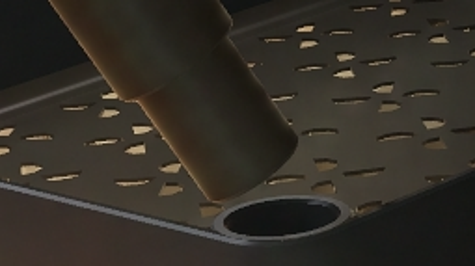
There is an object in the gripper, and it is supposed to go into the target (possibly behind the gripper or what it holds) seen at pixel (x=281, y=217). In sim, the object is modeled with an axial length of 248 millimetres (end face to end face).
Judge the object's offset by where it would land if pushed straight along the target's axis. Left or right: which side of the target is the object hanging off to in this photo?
left
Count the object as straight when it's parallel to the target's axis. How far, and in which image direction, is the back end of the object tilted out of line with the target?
29° to the left
